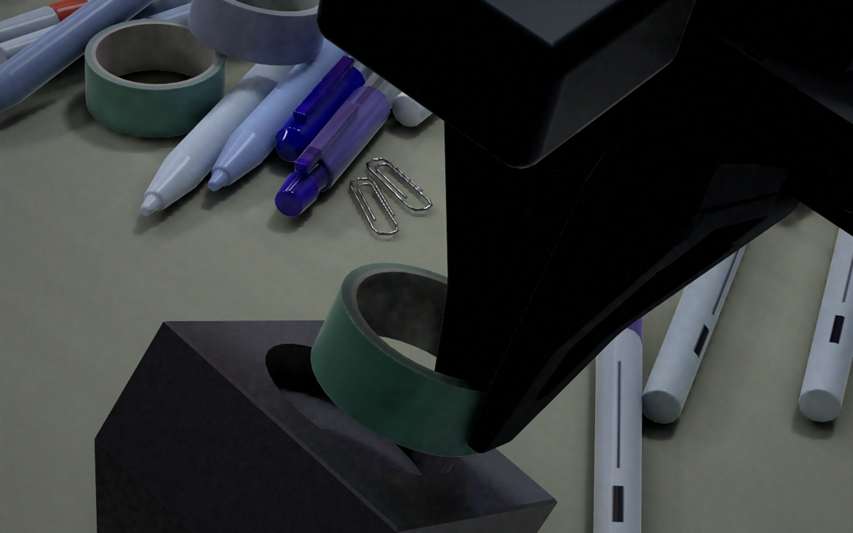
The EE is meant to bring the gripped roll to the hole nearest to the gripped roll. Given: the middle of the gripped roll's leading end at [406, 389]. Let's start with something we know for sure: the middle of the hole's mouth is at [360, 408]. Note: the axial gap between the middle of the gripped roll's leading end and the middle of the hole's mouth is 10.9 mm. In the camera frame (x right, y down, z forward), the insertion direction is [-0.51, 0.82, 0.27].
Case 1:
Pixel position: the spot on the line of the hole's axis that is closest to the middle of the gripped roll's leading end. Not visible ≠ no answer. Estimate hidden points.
[386, 366]

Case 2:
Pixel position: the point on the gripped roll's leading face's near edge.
[379, 437]

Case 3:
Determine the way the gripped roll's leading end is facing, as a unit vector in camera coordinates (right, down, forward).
[-0.39, 0.80, 0.45]

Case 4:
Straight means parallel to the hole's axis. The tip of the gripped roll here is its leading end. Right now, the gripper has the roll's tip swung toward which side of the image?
Right

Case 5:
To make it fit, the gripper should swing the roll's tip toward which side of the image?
Left

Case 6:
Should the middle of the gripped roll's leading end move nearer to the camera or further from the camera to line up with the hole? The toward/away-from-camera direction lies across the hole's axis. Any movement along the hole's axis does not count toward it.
further

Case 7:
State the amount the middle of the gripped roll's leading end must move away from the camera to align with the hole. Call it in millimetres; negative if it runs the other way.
5.6

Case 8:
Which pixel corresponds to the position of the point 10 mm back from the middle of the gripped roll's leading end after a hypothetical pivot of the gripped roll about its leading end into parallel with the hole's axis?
[431, 350]

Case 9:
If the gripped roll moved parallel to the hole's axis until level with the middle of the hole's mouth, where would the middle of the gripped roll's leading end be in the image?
[380, 431]

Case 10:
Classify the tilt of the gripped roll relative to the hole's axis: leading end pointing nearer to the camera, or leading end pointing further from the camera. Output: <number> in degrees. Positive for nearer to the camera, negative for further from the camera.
-11

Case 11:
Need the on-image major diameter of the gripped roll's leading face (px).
207

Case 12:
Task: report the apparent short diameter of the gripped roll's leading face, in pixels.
103

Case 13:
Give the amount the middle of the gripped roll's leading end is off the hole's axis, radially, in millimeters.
8.2
